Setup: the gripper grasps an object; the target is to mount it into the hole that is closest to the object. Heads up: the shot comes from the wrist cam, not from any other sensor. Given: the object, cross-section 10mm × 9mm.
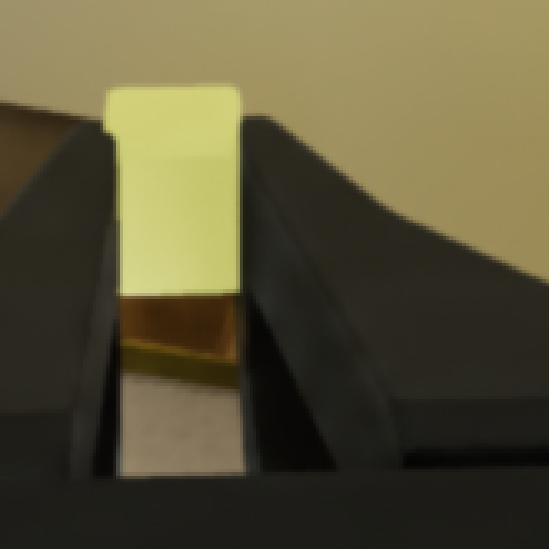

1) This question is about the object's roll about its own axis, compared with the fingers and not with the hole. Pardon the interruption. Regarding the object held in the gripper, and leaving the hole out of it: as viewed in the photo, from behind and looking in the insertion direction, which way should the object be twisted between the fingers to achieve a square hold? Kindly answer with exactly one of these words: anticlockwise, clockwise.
anticlockwise
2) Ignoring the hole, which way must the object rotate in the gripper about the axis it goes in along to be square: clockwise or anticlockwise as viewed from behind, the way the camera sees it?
anticlockwise
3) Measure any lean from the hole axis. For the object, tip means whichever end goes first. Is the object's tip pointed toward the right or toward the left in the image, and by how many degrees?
Toward the right, 16.0°
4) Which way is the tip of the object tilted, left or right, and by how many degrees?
Right, 16.0 degrees
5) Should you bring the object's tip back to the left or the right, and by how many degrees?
The left, 16.0°
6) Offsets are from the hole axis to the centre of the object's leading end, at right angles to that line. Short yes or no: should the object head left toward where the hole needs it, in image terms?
No
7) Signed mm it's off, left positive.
1 mm
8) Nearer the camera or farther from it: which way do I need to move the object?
Farther from it.
